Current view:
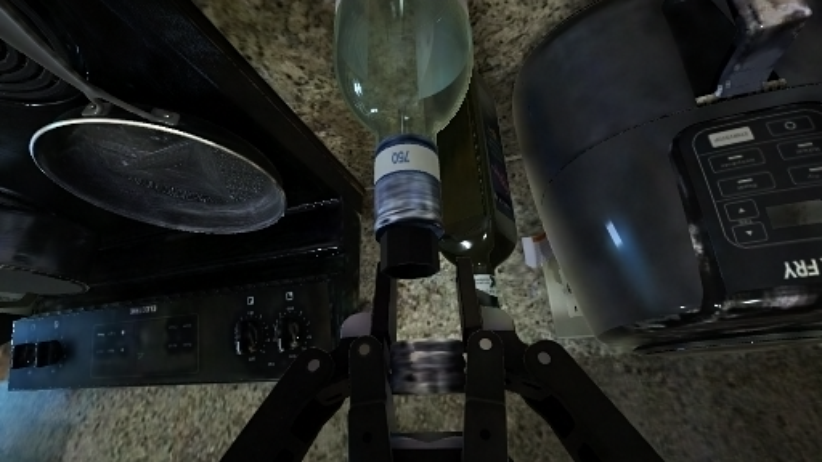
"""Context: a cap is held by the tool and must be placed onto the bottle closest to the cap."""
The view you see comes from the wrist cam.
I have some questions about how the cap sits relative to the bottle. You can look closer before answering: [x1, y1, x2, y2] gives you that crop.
[290, 190, 490, 390]
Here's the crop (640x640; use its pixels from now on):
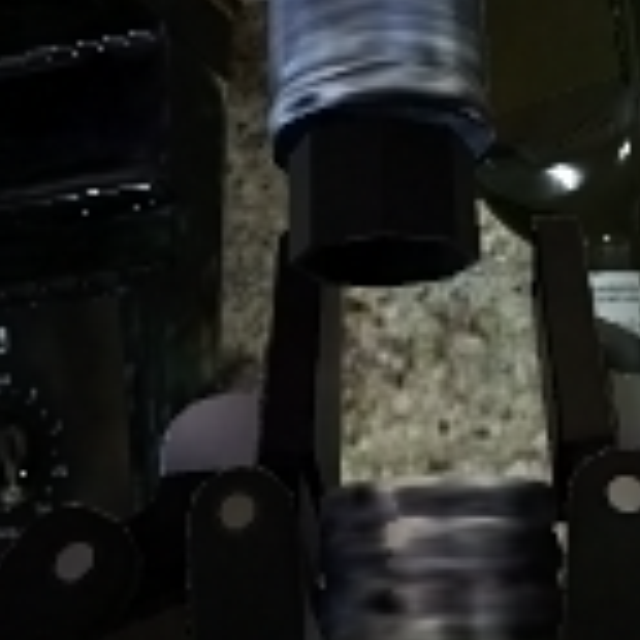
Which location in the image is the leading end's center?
(437, 493)
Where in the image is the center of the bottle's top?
(385, 262)
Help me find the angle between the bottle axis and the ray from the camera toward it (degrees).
73.1°
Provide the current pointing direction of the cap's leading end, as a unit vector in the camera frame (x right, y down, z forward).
[-0.02, -0.89, 0.45]
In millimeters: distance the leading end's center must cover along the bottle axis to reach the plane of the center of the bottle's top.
27.2 mm
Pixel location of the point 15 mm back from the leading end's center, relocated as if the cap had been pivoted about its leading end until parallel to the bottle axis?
(444, 625)
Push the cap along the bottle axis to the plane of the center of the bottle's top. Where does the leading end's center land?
(427, 283)
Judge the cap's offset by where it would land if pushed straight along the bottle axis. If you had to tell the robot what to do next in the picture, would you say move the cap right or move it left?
I'd say move it left.
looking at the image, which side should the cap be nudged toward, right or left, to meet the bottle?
left
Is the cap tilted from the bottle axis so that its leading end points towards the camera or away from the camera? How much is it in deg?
away, 3.2°
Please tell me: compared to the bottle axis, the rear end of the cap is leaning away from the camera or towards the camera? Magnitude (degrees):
towards, 3.2°
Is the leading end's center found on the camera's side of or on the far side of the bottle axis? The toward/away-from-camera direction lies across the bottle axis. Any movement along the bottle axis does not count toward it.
far side
